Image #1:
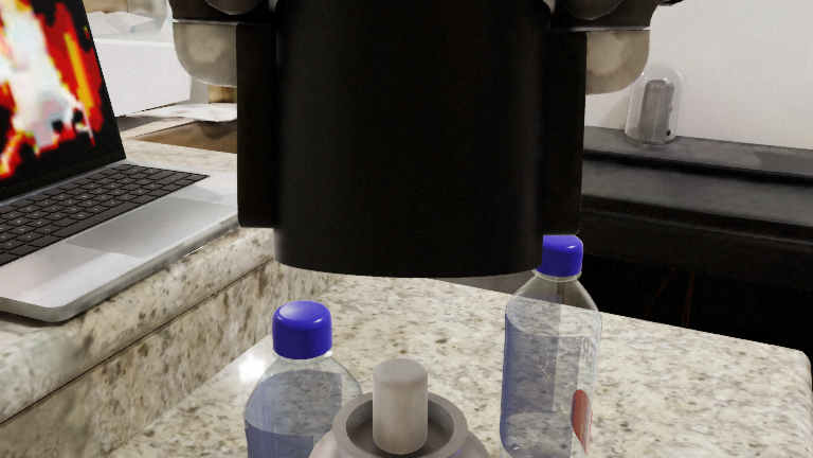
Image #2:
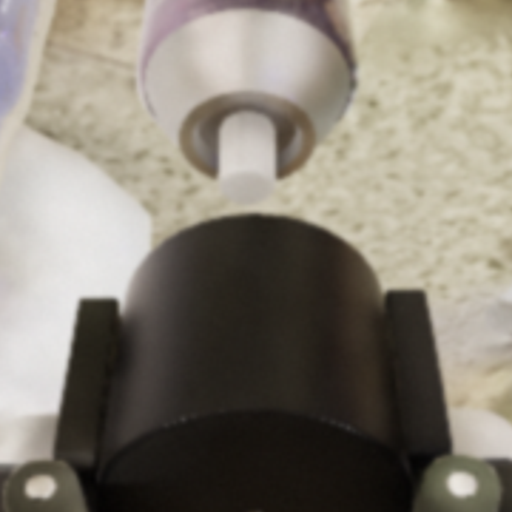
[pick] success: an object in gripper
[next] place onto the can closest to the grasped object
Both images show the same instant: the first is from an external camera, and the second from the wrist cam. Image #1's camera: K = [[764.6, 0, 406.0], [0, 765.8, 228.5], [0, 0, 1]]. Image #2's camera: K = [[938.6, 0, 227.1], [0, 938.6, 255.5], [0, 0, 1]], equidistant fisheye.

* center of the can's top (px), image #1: (400, 369)
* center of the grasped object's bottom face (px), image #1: (407, 259)
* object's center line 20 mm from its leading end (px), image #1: (409, 155)
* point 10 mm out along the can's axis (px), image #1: (400, 327)
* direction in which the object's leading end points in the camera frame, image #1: [-0.02, 1.00, 0.09]
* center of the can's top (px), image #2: (246, 189)
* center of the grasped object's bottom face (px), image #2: (254, 319)
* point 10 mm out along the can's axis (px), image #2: (246, 227)
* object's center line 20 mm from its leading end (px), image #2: (254, 394)
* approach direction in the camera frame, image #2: [0.02, -0.81, 0.59]
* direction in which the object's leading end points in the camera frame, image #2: [0.02, -0.62, 0.79]
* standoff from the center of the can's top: 28.1 mm
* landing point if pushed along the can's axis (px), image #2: (254, 208)
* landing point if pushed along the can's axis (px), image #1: (406, 385)
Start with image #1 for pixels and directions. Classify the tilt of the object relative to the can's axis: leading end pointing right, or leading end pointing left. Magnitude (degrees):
1° left
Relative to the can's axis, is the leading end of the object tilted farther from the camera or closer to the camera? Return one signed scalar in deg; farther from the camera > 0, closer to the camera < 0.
-15
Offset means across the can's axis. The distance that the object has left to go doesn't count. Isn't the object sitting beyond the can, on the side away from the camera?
No
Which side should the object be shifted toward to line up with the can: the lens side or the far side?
the far side
